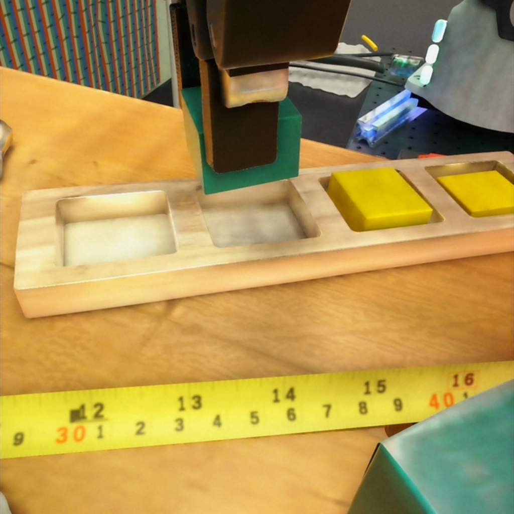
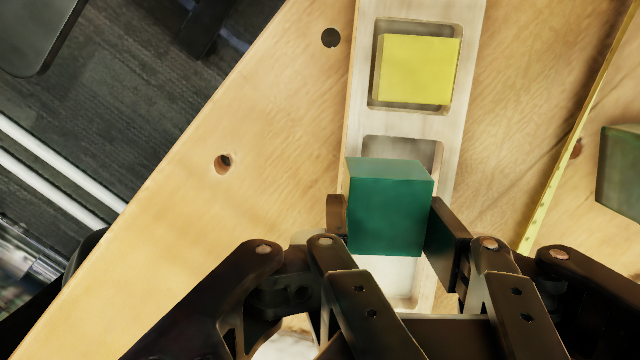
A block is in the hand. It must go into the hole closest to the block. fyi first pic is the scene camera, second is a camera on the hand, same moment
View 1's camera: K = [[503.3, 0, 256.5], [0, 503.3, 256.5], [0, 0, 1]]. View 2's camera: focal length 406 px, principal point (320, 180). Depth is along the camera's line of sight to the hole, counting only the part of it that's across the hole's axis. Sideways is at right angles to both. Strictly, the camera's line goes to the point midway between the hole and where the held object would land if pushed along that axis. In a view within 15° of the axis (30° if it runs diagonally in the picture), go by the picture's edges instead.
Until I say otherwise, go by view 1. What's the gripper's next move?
Swing the block's tail end 5° right and 4° away from the camera, pivoting on its leading end. Move the block 7.1 mm right and 9.7 mm towards the camera. Then slide it straight in.
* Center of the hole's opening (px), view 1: (256, 210)
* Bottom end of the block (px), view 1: (240, 162)
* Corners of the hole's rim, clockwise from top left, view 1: (194, 187), (290, 179), (324, 236), (214, 249)
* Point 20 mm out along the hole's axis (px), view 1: (260, 163)
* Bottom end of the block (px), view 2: (377, 193)
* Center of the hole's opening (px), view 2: (398, 178)
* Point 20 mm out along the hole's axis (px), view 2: (407, 191)
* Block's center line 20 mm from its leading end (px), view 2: (385, 215)
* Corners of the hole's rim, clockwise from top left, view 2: (363, 133), (445, 140), (431, 220), (353, 214)
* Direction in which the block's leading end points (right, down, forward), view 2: [-0.03, -0.38, 0.92]
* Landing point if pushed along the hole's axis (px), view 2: (373, 184)
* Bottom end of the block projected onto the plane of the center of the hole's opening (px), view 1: (238, 194)
